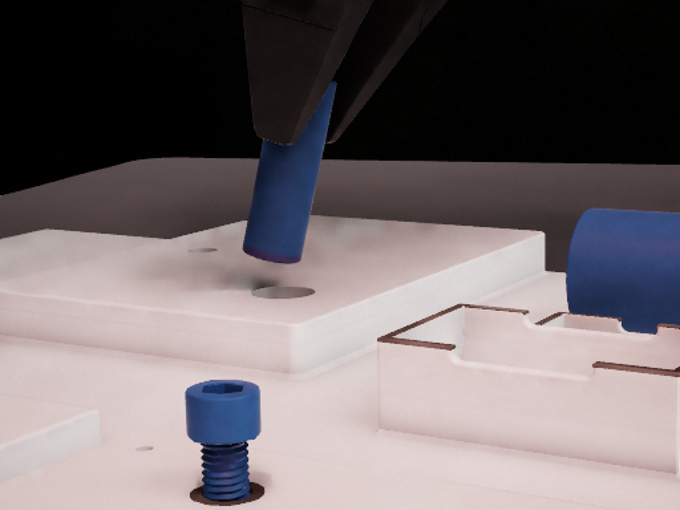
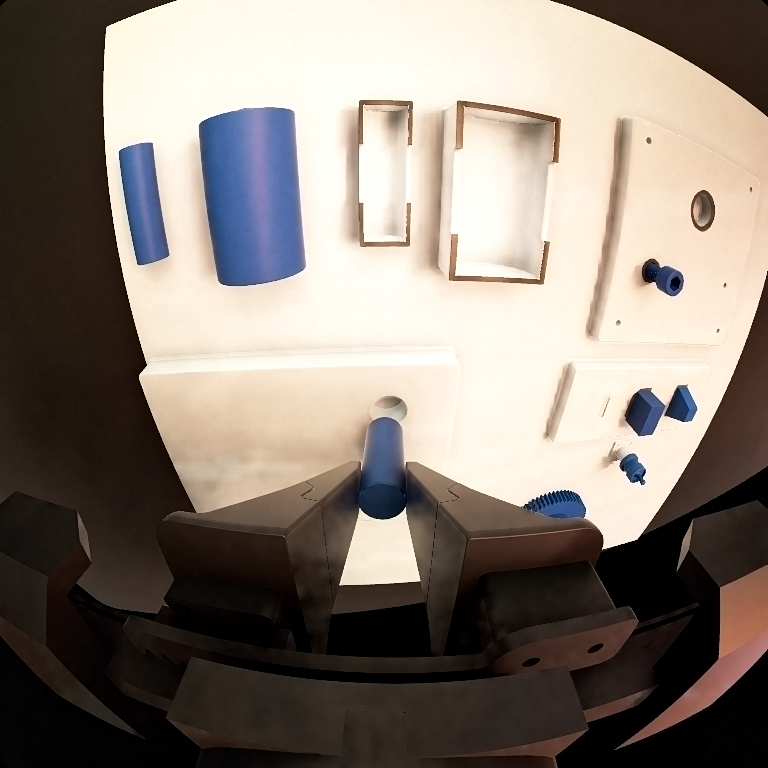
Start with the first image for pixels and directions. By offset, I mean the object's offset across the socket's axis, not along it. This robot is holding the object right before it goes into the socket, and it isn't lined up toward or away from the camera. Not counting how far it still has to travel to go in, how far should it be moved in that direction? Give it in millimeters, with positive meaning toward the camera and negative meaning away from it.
+5 mm

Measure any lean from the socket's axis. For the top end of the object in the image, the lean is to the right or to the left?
right

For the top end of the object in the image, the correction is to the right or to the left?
left

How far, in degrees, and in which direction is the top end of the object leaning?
13° to the right

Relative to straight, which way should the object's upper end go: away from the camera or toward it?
Its upper end should go away from the camera.

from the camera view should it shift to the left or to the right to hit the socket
to the right
